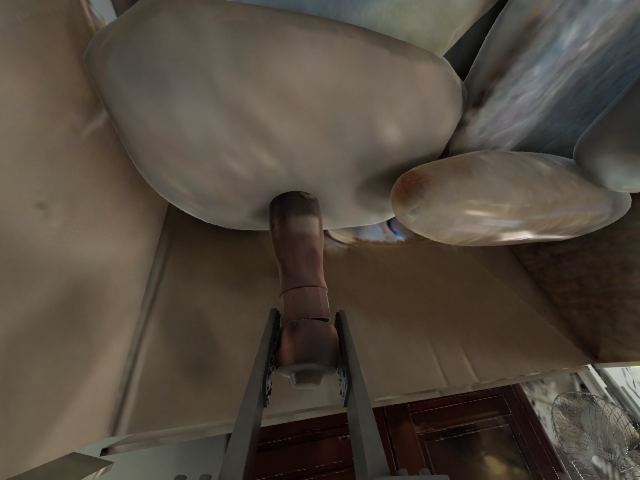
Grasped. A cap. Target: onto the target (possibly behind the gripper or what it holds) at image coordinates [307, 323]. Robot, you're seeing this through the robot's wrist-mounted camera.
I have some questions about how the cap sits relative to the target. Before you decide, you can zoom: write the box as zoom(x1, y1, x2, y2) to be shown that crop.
zoom(230, 290, 350, 410)
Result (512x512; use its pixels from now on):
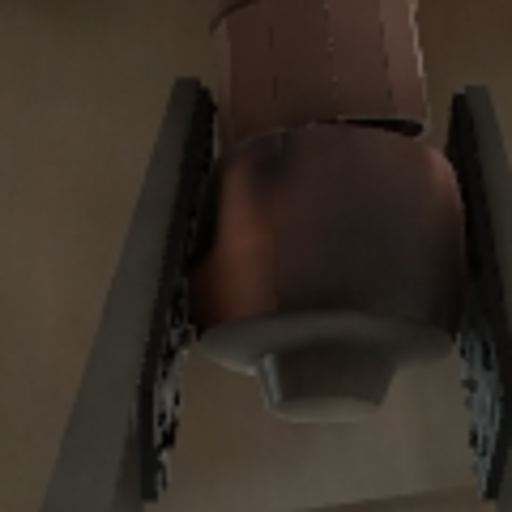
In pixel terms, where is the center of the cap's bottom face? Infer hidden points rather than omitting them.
[331, 180]
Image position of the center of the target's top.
[329, 144]
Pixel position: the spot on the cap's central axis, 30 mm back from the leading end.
[324, 406]
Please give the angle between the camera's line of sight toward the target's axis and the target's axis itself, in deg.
78.9°
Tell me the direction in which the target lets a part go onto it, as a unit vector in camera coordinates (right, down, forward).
[-0.15, -0.84, 0.53]
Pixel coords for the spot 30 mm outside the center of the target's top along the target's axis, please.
[353, 359]
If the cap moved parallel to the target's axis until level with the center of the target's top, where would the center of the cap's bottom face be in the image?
[327, 141]
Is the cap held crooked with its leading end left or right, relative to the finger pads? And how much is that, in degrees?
Right, 0.4°
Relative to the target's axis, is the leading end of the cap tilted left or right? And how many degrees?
Right, 8.1°
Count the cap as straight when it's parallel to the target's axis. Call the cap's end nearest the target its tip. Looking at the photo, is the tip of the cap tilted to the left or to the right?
To the right.
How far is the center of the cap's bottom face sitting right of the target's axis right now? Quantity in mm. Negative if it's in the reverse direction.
-0.2
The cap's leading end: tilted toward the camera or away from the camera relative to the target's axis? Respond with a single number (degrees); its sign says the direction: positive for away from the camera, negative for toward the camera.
13.4
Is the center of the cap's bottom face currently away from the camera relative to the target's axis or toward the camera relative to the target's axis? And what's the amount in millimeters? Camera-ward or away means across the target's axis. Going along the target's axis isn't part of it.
Unclear from this view: probably between 4.0 mm toward and 10.0 mm away. A closer look or another angle would help.
